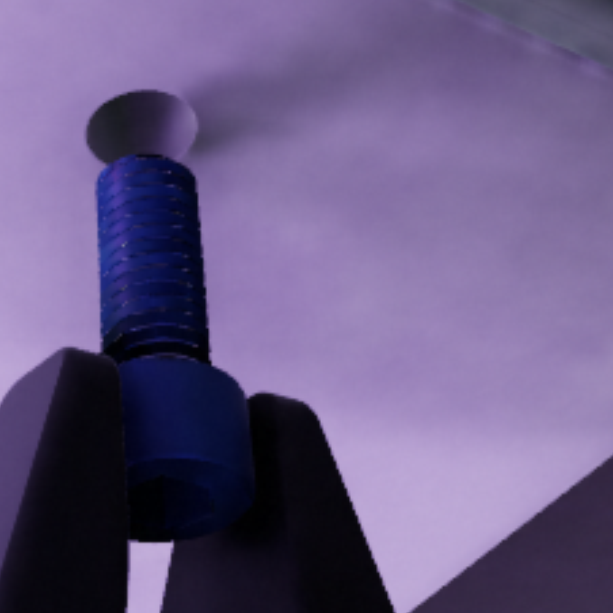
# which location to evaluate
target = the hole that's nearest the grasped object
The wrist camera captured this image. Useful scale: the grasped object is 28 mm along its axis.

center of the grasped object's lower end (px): (145, 182)
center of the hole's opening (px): (141, 132)
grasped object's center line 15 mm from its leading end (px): (156, 339)
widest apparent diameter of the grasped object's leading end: 101 px
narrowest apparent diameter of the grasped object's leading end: 64 px
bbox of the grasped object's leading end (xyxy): [95, 149, 196, 213]
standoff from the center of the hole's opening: 5.3 mm
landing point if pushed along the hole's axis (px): (138, 136)
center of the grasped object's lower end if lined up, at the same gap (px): (148, 178)
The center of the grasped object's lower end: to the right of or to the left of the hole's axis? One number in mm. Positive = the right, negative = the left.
-0.3
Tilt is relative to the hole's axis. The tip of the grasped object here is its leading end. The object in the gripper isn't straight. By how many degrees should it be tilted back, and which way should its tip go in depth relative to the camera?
4°, tip away from the camera
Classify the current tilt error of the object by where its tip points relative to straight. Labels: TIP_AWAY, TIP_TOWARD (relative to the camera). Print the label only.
TIP_TOWARD
